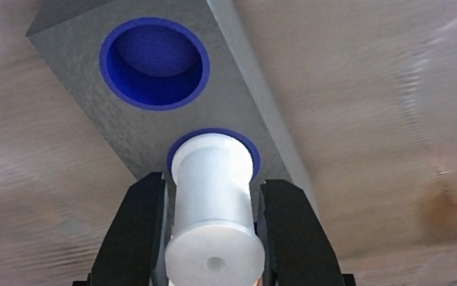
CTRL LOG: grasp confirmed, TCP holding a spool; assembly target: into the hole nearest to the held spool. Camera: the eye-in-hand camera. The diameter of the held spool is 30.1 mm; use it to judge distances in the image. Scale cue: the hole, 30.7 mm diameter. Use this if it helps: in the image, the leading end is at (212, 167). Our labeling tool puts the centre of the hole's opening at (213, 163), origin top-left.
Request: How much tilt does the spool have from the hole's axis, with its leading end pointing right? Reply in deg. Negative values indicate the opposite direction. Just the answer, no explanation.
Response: -1
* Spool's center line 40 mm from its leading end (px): (214, 242)
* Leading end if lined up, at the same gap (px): (213, 168)
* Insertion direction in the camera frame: [-0.02, -0.66, 0.75]
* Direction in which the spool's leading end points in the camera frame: [-0.04, -0.54, 0.84]

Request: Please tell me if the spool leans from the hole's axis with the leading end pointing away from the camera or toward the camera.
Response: Away

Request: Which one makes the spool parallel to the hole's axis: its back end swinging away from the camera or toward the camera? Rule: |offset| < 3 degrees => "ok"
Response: Away
